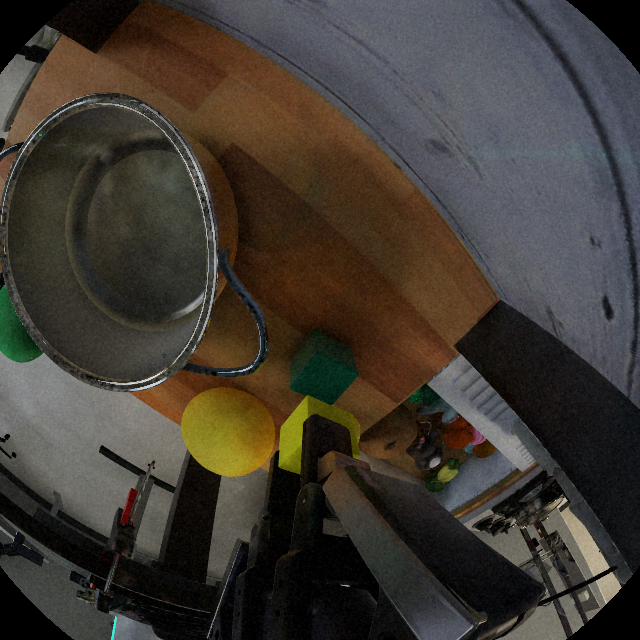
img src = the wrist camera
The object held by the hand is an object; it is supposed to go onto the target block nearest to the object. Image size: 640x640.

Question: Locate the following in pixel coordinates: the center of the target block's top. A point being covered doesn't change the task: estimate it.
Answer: (324, 382)

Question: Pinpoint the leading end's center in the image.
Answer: (316, 420)

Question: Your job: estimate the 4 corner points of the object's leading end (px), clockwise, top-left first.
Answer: (307, 393), (353, 413), (323, 443), (280, 426)

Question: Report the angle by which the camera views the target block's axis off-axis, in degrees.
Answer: 39.0

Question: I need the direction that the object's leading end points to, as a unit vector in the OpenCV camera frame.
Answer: [-0.04, -0.43, 0.90]

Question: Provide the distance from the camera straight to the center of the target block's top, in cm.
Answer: 15.7 cm

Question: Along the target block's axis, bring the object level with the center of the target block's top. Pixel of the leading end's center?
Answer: (314, 401)

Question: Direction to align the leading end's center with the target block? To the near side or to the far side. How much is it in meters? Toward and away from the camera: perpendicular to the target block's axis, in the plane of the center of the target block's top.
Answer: 0.014 m to the near side

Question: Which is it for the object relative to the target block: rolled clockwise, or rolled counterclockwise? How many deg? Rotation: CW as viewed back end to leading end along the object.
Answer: 0.4 deg counterclockwise

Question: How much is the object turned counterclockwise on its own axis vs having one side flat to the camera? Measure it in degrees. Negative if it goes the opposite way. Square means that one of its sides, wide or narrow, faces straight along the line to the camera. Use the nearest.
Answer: -34.1

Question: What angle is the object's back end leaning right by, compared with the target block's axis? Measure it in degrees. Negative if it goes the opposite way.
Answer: -1.5
